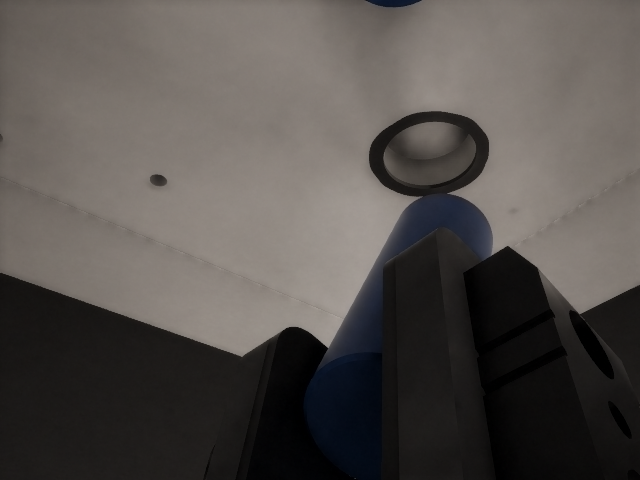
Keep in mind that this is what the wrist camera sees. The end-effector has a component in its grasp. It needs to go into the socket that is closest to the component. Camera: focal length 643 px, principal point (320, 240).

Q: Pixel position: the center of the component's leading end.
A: (443, 239)

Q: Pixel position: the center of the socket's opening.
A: (429, 157)

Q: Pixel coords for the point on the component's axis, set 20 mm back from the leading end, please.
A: (424, 291)

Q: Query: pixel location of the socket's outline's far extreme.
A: (433, 188)

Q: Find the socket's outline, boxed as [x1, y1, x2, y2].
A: [383, 121, 476, 188]

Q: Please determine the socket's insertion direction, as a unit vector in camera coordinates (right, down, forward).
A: [0.02, -0.78, 0.62]

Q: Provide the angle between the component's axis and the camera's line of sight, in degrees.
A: 23

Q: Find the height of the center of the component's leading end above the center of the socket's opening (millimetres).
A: 19.6

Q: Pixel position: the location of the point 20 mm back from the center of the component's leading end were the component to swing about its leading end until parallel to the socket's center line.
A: (456, 345)

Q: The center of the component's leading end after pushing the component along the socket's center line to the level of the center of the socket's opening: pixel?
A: (432, 156)

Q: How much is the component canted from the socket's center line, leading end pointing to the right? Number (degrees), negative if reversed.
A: +10

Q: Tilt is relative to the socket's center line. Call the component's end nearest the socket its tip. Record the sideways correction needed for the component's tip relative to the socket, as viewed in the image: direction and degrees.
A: Left, 10°

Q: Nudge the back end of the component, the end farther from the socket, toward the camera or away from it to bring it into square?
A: Away from it

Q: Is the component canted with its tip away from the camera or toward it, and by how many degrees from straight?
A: Tip away from the camera, 31°
